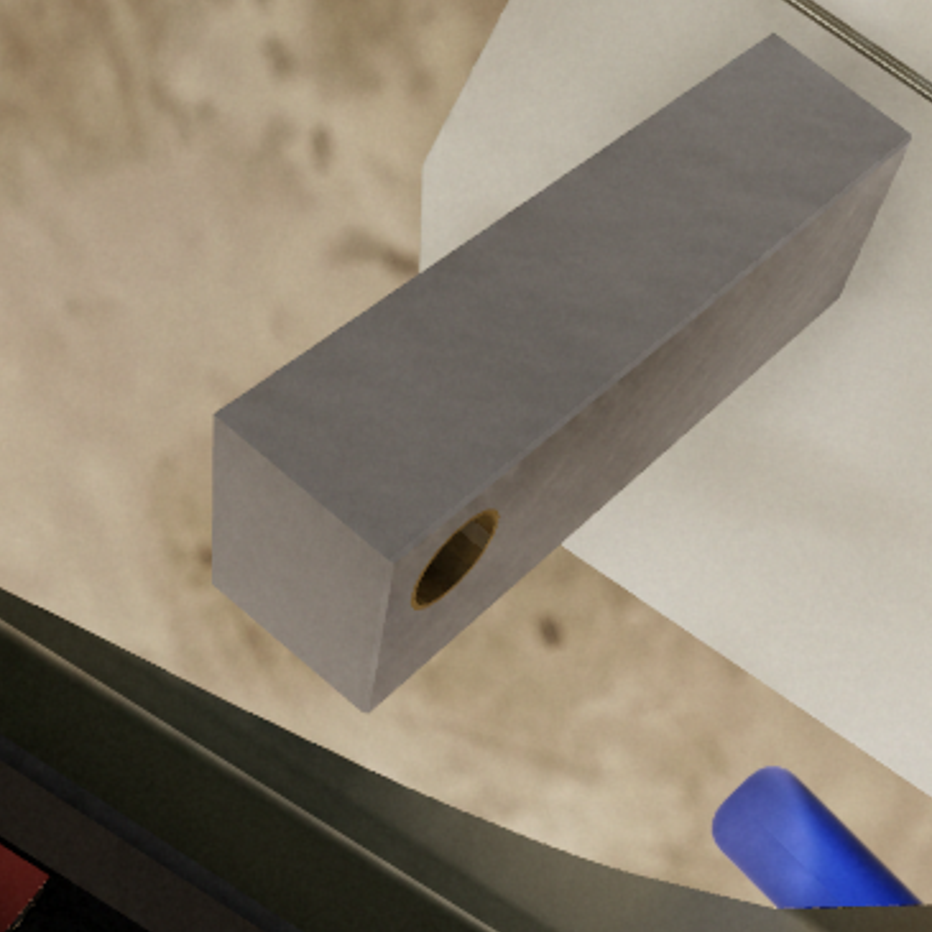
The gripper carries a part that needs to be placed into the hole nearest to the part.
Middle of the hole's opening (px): [455, 559]
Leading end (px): [734, 790]
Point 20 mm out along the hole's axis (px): [613, 690]
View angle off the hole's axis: 73°
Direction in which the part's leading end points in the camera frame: [-0.73, -0.67, 0.16]
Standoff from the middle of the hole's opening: 34.5 mm
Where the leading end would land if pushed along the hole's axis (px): [461, 564]
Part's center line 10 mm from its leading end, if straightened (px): [816, 858]

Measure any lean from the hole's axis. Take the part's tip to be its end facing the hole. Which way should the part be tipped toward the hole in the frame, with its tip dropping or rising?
dropping

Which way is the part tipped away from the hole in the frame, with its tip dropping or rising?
rising

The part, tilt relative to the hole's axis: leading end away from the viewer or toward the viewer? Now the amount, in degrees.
0°

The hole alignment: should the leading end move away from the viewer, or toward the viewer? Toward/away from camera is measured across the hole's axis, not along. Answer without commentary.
Toward
